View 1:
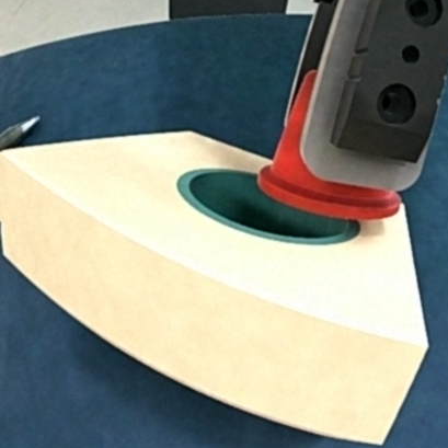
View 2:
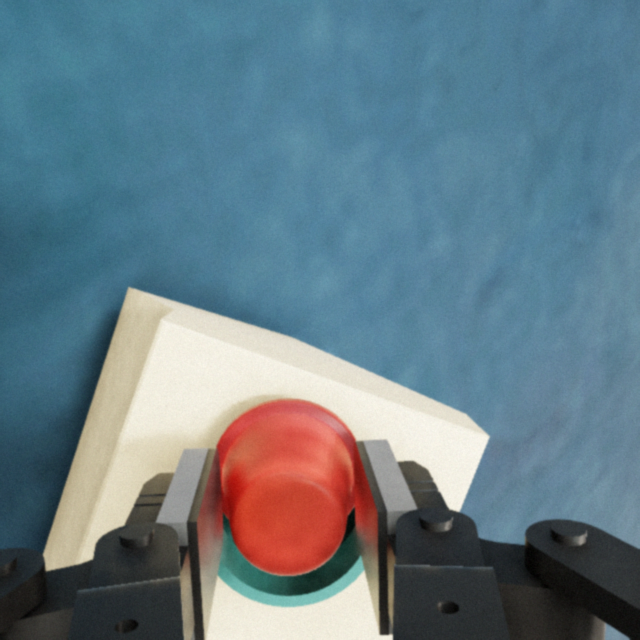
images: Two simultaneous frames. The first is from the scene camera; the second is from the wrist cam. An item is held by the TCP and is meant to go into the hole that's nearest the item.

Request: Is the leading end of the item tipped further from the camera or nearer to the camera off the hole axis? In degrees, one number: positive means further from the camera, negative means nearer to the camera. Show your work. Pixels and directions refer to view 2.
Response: If it were straight, the item would be seen about 18° from end-on
It's seen about 23° from end-on
Its rear end leans 23 - 18 = 5° further from the camera, so its leading end points nearer to the camera
So: -5
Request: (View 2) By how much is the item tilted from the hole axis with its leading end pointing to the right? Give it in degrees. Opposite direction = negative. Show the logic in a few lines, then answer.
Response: Leading end at [287, 470]
20 mm back along its center line: [288, 510]
If it were straight, that would be at [288, 502]
The difference has a component of 0.7 px to the left
At about 5.1 px/mm, that's 0.7 / 5.1 = 0.1 mm
Its rear end leans asin(0.1 / 20) = 0° that way
So: 0
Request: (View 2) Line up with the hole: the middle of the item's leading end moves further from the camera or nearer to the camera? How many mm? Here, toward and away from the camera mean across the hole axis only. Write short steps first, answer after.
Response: View 2: leading end at [287, 470], hole at [290, 518]
View 1: leading end at [328, 193], hole at [269, 200]
Let g be the gap along the axis, d the offset away from view 2's camera, and s the offset to the right in view 2
s ≈ -0.2 mm
In view 2 it looks -10.4 mm out along the axis: 0.37 g + 0.93 d = -10.4
In view 1 it looks 5.0 mm out along the axis: 0.95 g - 0.04 d - 0.3 s = 5.0
Solving: g = 4.7 mm, d = -13.0 mm
So: further, 13.0 mm
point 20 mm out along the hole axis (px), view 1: [293, 113]
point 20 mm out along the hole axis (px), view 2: [291, 555]
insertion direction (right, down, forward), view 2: [-0.05, -0.11, 0.99]
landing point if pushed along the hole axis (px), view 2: [287, 463]
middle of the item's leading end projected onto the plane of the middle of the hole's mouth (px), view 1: [323, 211]
